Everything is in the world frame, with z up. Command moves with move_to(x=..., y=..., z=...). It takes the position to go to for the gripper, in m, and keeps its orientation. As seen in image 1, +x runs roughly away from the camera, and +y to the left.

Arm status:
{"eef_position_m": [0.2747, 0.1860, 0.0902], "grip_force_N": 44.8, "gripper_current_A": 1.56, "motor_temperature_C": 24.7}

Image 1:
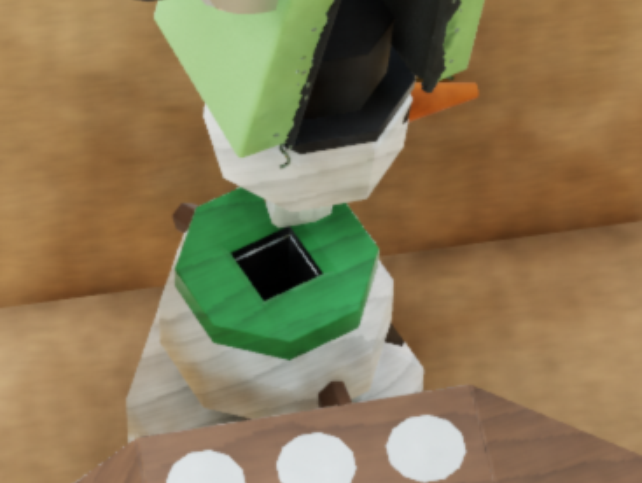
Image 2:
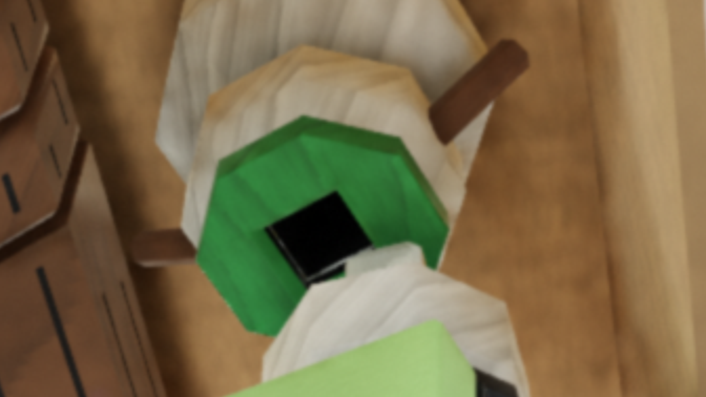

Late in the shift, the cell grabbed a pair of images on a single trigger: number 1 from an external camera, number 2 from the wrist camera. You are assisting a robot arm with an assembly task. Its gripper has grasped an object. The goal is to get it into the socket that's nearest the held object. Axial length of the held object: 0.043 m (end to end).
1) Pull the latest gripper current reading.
1.56 A
